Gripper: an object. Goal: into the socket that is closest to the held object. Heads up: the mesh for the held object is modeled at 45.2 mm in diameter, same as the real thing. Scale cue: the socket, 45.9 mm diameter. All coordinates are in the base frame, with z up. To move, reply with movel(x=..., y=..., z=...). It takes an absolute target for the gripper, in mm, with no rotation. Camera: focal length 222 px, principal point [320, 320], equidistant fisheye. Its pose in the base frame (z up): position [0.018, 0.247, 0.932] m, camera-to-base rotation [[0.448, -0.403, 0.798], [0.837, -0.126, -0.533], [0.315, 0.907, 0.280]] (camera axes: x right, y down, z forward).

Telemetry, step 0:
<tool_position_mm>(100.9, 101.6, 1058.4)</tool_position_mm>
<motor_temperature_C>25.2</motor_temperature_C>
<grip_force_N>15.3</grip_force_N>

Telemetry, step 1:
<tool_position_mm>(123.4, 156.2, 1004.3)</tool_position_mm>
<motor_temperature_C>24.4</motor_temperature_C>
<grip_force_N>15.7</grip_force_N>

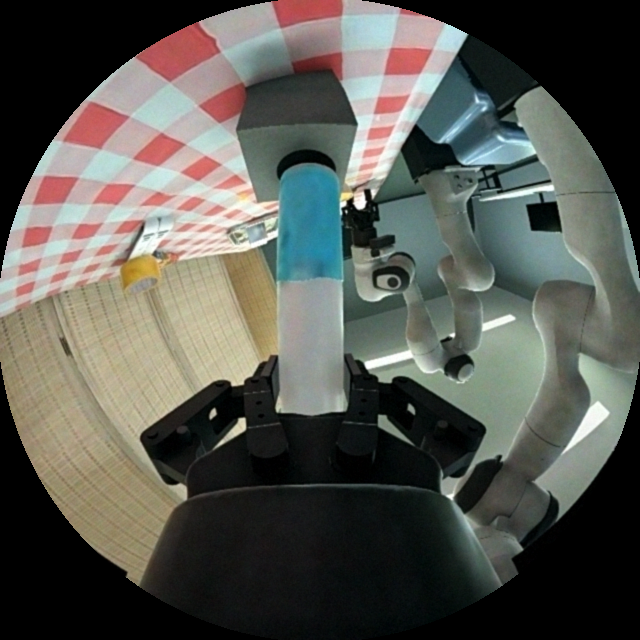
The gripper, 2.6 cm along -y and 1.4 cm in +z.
movel(x=123.4, y=130.2, z=1018.3)
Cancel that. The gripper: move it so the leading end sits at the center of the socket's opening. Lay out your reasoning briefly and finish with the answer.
Now at (123.4, 156.2, 1004.3)
Move by (-3.3, 1.0, -5.6)
x: 123.4 - 3.3 = 120.1
y: 156.2 + 1.0 = 157.2
z: 1004.3 - 5.6 = 998.7
So: movel(x=120.1, y=157.2, z=998.7)
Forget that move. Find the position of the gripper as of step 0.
(100.9, 101.6, 1058.4)
